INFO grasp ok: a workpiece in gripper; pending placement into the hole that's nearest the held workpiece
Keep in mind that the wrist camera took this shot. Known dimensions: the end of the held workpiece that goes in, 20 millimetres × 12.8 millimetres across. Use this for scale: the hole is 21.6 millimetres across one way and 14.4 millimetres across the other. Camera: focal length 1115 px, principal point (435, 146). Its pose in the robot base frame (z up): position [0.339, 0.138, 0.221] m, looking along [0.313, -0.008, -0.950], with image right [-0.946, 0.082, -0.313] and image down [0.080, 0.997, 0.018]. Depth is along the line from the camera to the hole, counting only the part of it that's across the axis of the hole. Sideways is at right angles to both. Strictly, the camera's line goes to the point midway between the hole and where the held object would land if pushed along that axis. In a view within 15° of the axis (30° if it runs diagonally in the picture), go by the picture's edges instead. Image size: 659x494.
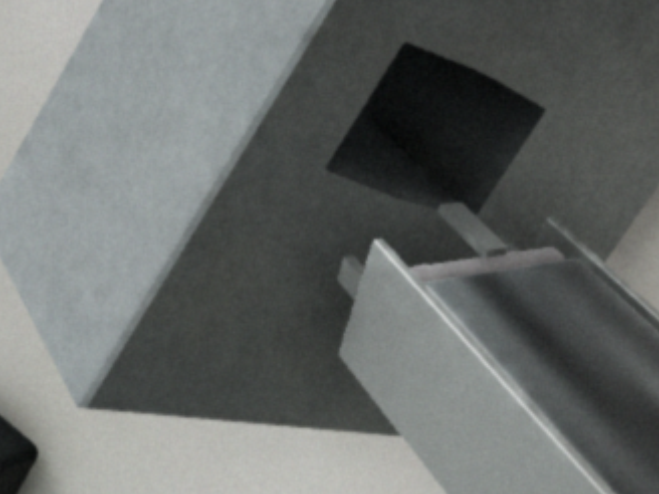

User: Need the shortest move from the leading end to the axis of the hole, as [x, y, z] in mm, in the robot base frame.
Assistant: [-6.2, -6.5, -1.4]

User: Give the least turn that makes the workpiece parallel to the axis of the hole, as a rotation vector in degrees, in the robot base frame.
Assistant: [0, 0, 0]

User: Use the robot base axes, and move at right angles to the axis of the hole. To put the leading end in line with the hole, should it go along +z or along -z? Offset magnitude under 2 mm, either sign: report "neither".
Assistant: neither

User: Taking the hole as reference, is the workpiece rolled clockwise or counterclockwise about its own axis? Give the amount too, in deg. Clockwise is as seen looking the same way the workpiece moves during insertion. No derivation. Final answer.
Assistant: counterclockwise, 20.6 degrees

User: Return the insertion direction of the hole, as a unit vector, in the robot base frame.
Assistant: [0.69, -0.56, -0.46]

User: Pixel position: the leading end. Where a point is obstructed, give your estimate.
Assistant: (424, 256)

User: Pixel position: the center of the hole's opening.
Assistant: (442, 137)

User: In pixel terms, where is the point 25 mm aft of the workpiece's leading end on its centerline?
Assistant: (603, 446)

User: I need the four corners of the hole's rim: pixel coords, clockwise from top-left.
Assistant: (407, 36), (549, 105), (471, 222), (321, 173)

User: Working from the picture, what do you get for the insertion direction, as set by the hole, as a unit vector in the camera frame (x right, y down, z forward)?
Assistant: [-0.55, -0.51, 0.66]

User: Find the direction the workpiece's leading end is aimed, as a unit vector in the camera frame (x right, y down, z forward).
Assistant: [-0.55, -0.51, 0.66]

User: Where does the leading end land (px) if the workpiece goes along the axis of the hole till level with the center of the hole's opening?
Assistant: (381, 211)
